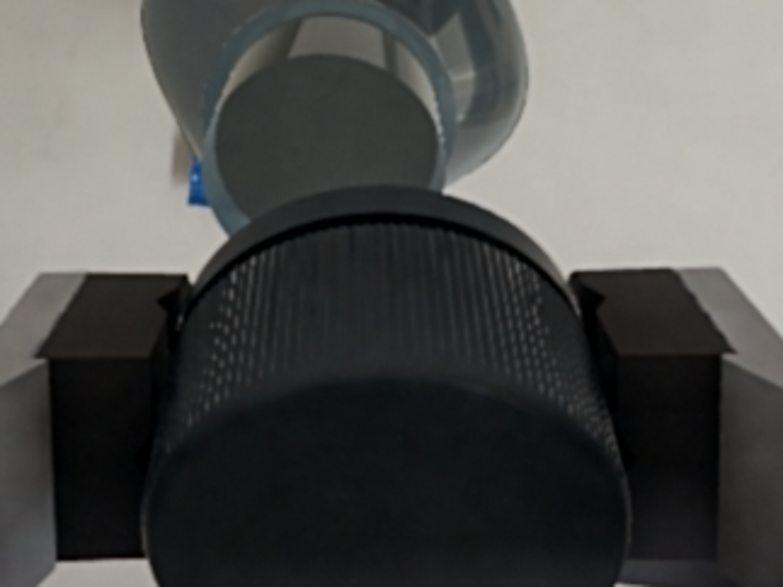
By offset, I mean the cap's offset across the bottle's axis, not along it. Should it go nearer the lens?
Yes

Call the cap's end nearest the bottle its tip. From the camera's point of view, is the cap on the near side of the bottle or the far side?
The far side.

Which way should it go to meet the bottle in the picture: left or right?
Left

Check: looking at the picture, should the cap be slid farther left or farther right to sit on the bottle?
Farther left

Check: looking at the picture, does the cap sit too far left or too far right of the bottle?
Too far right

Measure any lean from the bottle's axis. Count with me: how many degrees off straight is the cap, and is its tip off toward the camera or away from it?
10 degrees, toward the camera.

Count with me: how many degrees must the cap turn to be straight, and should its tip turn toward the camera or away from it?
10 degrees, away from the camera.

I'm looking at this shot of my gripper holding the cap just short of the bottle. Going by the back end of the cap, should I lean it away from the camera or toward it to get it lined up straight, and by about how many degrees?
Toward the camera, 10°
